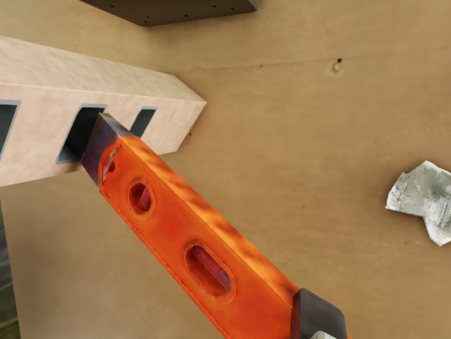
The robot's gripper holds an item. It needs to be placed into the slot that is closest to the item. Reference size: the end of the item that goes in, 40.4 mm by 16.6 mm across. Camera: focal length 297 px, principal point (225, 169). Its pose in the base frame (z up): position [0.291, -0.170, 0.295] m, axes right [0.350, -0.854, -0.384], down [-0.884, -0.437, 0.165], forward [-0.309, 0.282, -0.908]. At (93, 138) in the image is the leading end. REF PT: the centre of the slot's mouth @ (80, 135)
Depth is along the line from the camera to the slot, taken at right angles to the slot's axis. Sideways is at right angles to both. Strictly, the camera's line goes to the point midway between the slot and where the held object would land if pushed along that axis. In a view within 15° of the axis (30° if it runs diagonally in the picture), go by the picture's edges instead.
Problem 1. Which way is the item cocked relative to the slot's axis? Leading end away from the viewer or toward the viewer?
away
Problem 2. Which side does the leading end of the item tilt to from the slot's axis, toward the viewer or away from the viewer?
away
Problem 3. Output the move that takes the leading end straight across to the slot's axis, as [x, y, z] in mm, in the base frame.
[-0.7, 0.2, 6.4]
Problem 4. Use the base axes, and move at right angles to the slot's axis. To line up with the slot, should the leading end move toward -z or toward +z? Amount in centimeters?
0.64 cm +z
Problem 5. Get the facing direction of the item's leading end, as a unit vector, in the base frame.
[0.16, 0.97, -0.17]
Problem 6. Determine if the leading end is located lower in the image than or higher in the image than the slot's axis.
higher
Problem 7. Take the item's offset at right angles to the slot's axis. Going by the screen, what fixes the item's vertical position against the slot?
Bring it lower
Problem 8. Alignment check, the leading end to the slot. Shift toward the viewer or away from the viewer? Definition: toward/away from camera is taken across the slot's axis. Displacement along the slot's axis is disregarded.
toward
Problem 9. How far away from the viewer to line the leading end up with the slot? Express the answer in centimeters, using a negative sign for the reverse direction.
-0.48
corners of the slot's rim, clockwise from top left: (80, 106), (105, 107), (80, 158), (55, 162)
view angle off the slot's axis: 55.4°
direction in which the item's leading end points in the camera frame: [-0.71, -0.60, 0.37]
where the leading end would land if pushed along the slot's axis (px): (88, 133)
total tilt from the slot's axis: 10.5°
